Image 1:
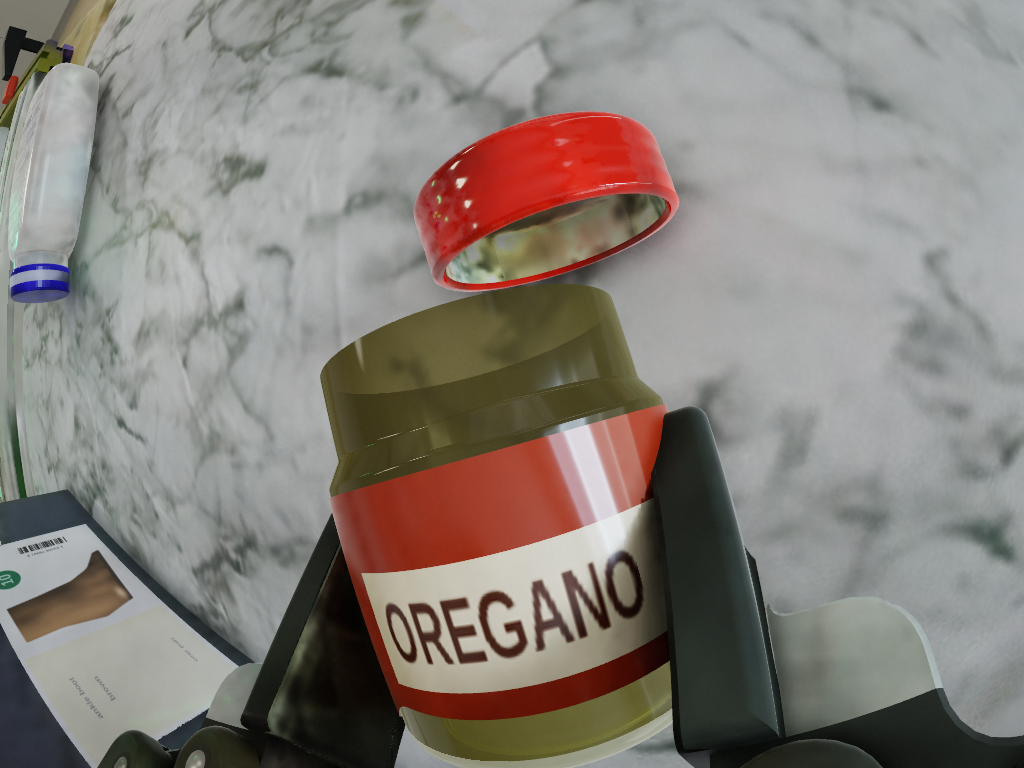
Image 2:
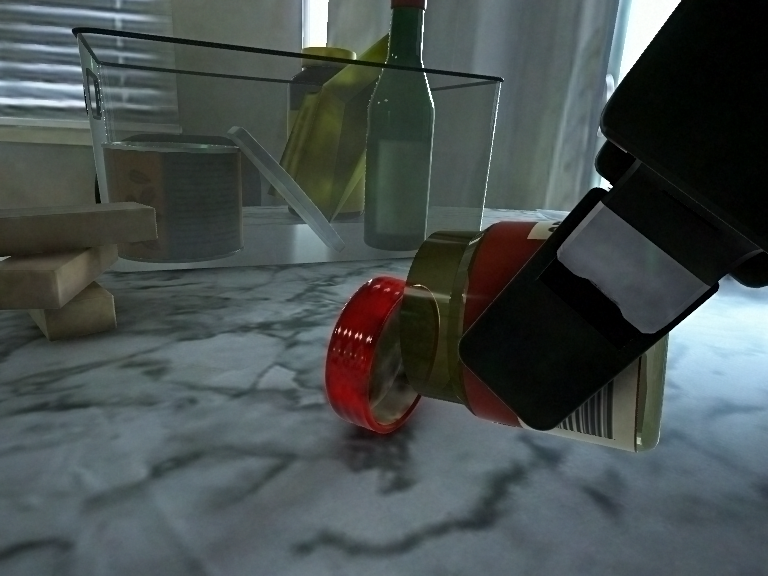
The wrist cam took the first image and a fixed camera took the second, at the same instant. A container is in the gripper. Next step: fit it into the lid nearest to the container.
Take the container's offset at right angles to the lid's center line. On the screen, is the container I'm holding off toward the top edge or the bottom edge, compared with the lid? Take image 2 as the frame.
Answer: top
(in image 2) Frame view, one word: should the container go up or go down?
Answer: down
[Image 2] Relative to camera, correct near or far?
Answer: Far
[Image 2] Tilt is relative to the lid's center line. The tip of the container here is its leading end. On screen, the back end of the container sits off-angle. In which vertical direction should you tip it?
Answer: Down
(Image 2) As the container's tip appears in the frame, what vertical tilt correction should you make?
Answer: Tip tilted up
